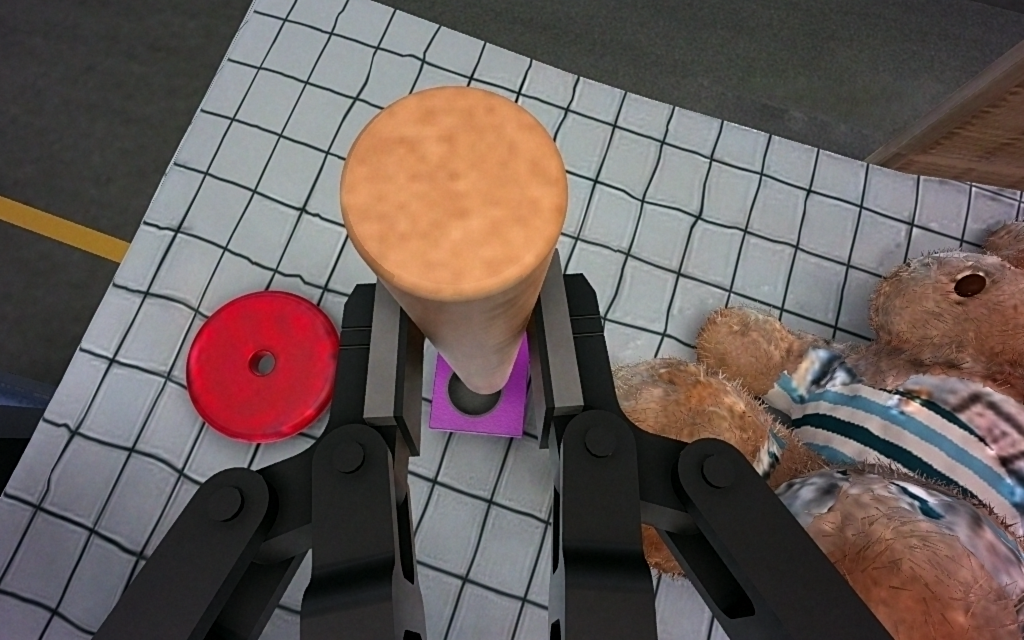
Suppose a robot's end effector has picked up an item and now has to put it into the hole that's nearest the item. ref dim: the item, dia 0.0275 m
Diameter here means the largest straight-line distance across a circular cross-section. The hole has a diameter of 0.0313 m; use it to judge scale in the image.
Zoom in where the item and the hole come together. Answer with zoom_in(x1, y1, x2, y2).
zoom_in(410, 290, 560, 440)
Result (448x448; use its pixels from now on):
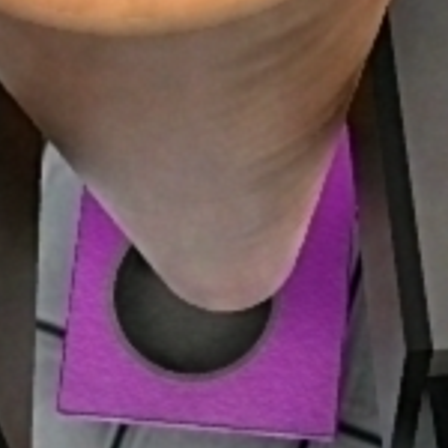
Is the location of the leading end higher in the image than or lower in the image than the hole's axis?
Higher
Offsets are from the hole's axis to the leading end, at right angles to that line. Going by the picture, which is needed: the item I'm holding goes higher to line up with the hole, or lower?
lower
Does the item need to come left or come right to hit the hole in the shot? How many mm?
Left, 6.5 mm
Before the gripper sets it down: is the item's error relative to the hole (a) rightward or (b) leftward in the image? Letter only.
a
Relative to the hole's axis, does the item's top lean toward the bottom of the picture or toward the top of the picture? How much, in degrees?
Down, 2.8°
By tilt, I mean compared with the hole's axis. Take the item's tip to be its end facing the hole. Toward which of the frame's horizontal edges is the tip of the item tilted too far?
Toward the top edge
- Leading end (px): (225, 236)
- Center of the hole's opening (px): (193, 293)
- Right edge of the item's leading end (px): (299, 236)
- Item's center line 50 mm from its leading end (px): (219, 206)
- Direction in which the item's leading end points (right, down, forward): [-0.03, 0.18, 0.98]
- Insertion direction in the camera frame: [-0.03, 0.23, 0.97]
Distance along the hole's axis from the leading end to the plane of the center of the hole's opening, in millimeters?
Can't tell exactly from nearly end-on: roughly 0 to 30 mm. A look from the side would settle it.
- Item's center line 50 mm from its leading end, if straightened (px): (219, 191)
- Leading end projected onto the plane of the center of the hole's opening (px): (227, 253)
